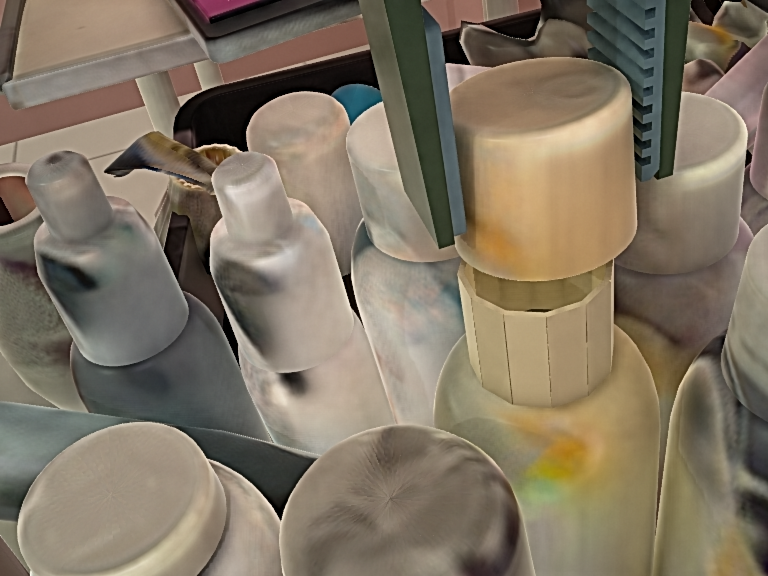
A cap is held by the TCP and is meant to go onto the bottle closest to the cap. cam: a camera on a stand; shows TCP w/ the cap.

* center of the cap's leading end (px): [543, 230]
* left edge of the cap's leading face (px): [454, 239]
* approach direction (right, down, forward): [0.16, 0.74, 0.65]
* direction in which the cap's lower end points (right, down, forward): [0.19, 0.81, 0.56]
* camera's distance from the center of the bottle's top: 20.4 cm
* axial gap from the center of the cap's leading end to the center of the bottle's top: 4.3 mm
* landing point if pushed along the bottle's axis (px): [544, 245]
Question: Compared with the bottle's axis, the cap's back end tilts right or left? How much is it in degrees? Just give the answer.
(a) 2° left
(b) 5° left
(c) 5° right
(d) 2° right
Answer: a
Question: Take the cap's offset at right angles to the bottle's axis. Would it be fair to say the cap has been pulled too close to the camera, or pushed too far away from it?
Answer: pushed
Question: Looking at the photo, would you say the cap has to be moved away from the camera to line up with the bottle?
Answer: No
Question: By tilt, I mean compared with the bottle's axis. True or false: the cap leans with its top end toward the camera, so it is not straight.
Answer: False
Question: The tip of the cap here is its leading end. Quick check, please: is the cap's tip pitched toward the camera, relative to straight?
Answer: Yes
